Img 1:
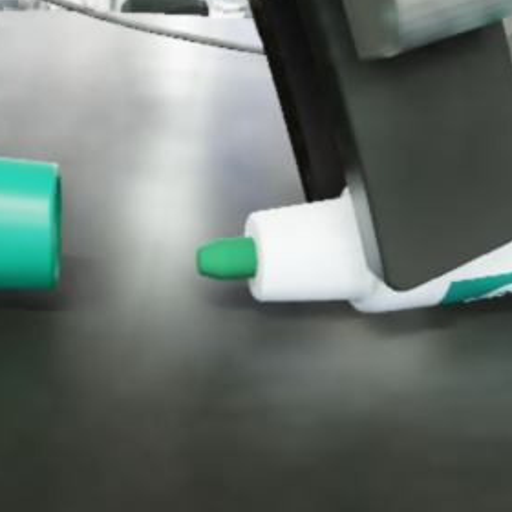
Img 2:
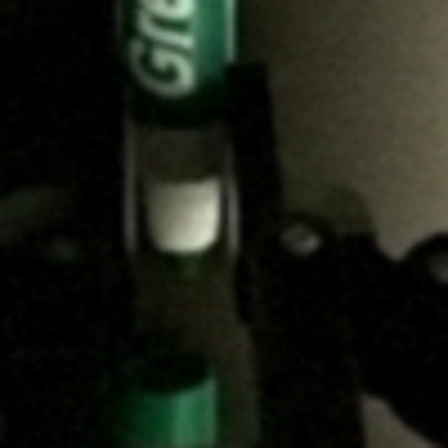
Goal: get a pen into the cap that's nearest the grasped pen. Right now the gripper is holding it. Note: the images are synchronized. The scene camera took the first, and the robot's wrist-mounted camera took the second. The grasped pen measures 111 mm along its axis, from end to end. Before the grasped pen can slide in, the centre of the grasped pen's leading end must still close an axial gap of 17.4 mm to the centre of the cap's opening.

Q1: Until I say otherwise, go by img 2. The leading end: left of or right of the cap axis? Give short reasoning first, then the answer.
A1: Leading end at (184, 272), cap at (166, 370)
Gap along the axis ≈ 17.4 mm
Pushed straight in, it lands at (186, 361)
Its miss has a component of 20.1 px right
Scale that way ≈ 5.73 px/mm
Offset = 20.1 / 5.73 = 3.5 mm
Answer: right
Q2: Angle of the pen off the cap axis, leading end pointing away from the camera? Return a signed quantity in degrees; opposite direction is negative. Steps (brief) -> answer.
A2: If it were straight, the pen would be seen about 64° from end-on
It's seen about 60° from end-on
Its back end leans 64 - 60 = 4° toward the camera, so its leading end points away from the camera
Answer: +4
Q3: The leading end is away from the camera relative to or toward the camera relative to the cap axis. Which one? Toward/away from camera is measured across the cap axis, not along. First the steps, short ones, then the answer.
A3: Img 2: leading end at (184, 272), cap at (166, 370)
Img 1: leading end at (197, 261), cap at (57, 226)
Let g be the gap along the axis, d the offset away from img 2's camera, and s the offset to the right in img 2
s ≈ 3.5 mm
In img 2 it looks 16.6 mm out along the axis: 0.87 g + 0.5 d = 16.6
In img 1 it looks 3.8 mm across the axis (down is positive): 0.97 d + 0.23 s = 3.8
Solving: g = 17.3 mm, d = 3.1 mm
Answer: away
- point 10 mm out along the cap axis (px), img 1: (136, 229)
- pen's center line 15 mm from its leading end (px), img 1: (313, 251)
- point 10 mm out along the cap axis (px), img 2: (165, 320)
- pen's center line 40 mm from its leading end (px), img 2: (176, 52)
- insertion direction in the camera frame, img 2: [-0.03, 0.92, 0.40]
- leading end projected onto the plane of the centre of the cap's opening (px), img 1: (54, 257)
